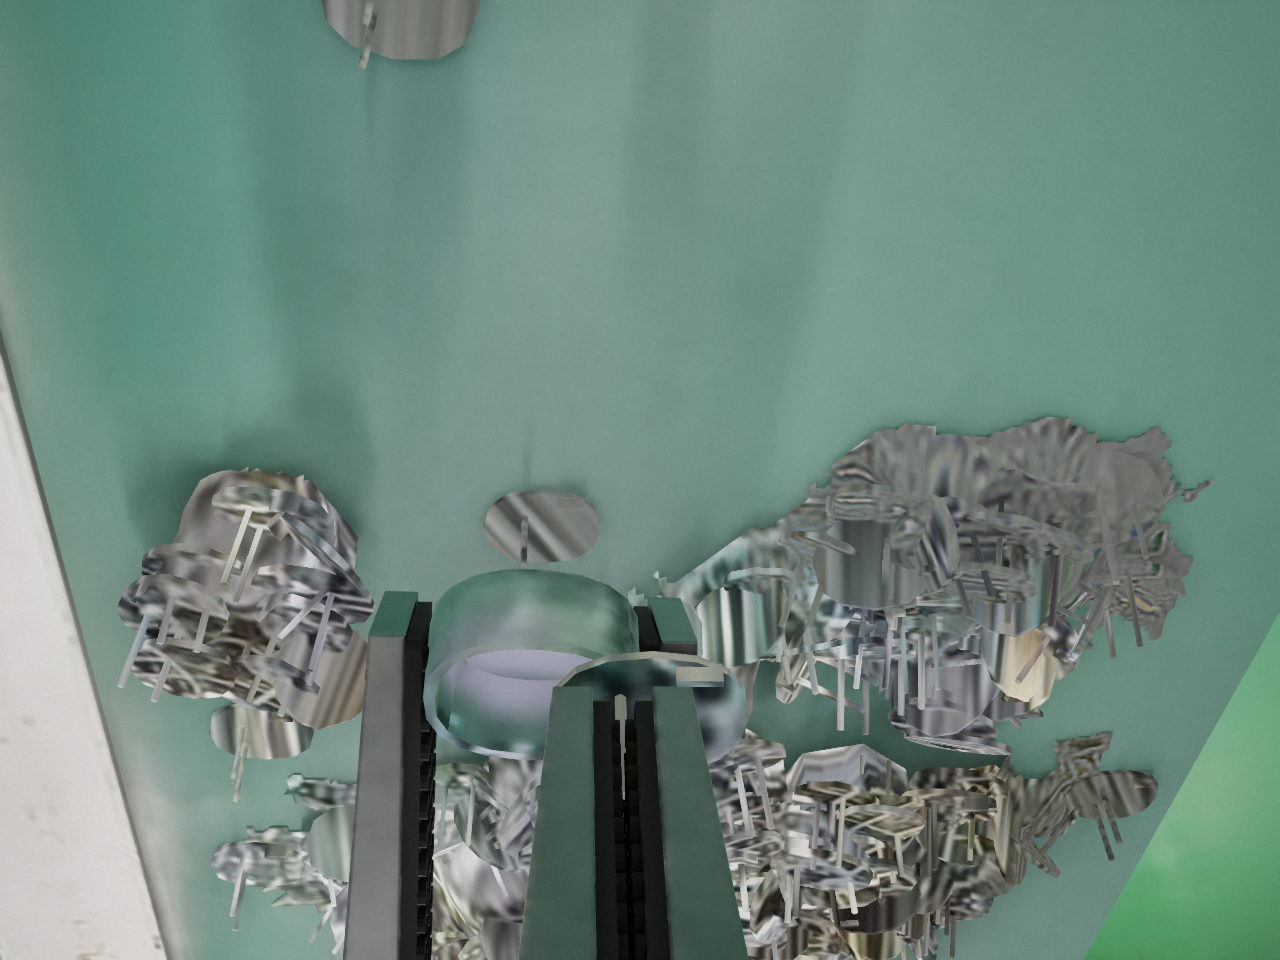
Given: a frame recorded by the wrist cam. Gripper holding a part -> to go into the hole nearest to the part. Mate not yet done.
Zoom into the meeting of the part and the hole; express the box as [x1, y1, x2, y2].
[210, 170, 1000, 960]
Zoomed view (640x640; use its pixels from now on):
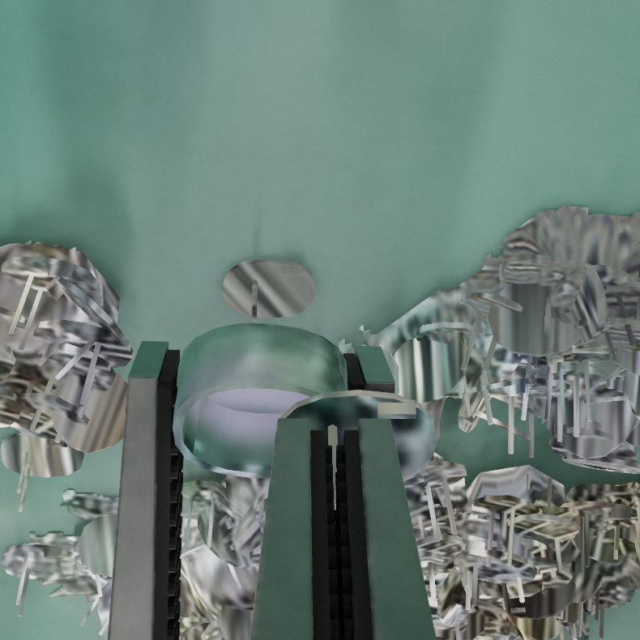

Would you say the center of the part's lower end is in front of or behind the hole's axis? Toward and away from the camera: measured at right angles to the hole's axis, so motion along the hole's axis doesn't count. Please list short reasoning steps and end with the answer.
Leading end at [355, 438], hole at [261, 432]
Gap along the axis ≈ 3.5 mm
Pushed straight in, it lands at [354, 419]
Its miss has a component of 10.2 px toward the viewer
Scale that way ≈ 4.16 px/mm
Offset = 10.2 / 4.16 = 2.5 mm
So: In front

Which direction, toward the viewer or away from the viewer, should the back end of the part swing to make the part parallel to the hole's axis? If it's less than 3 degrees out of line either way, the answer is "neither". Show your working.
If it were straight, the part would be seen about 52° from end-on
It's seen about 47° from end-on
Its back end leans 52 - 47 = 5° toward the viewer, so its leading end points away from the viewer
So: Away

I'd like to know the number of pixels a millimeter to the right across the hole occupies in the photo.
6.6

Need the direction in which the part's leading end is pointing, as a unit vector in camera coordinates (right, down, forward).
[-0.03, -0.61, 0.79]

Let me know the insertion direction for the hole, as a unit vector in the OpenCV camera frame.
[-0.04, -0.68, 0.73]

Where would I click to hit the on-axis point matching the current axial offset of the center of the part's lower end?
[260, 451]
